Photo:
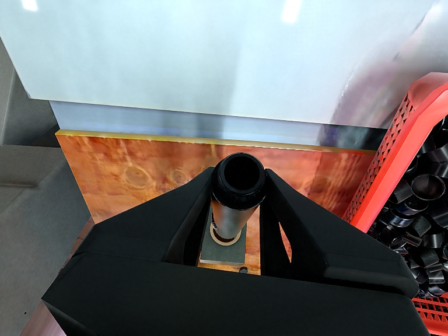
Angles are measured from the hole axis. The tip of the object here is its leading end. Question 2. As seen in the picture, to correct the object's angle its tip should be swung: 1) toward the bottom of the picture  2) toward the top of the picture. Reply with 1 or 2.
1
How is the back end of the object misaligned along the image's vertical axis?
Tilted down
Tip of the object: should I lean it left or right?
Left.
